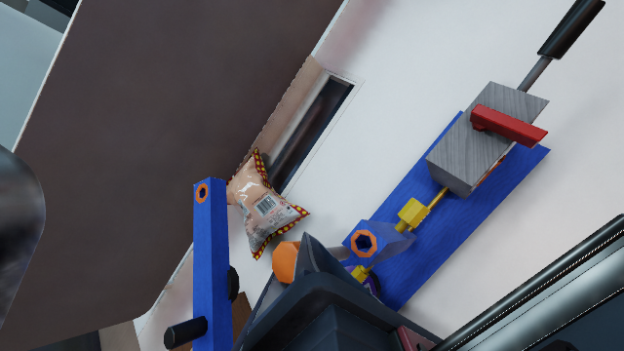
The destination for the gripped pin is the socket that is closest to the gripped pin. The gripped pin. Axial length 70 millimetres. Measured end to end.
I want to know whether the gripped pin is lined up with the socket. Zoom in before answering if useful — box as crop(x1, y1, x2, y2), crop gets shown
crop(290, 200, 390, 300)
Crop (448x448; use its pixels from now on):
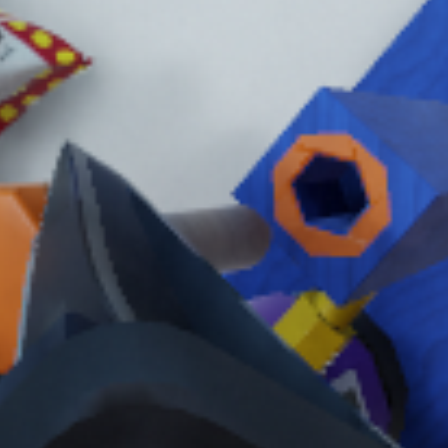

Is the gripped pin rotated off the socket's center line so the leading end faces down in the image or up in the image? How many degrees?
down, 1 degree

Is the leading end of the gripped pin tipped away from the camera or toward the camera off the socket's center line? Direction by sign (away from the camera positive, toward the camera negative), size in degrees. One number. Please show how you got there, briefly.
Leading end at (254, 234)
50 mm back along its center line: (82, 262)
If it were straight, that would be at (106, 265)
The difference has a component of 23.2 px away from the camera
At about 6.61 px/mm, that's 23.2 / 6.61 = 3.5 mm
Its back end leans asin(3.5 / 50) = 4° that way, so its leading end points toward the camera
So: -4

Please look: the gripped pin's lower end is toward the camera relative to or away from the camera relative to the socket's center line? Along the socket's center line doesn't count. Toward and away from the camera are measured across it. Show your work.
Leading end at (254, 234), socket at (329, 194)
Gap along the axis ≈ 6.0 mm
Pushed straight in, it lands at (267, 231)
Its miss has a component of 68.4 px away from the camera
Scale that way ≈ 5.46 px/mm
Offset = 68.4 / 5.46 = 12.5 mm
So: away

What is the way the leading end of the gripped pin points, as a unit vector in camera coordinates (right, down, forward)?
[0.57, 0.20, 0.79]

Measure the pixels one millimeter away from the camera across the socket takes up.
5.6

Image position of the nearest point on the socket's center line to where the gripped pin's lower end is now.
(317, 195)
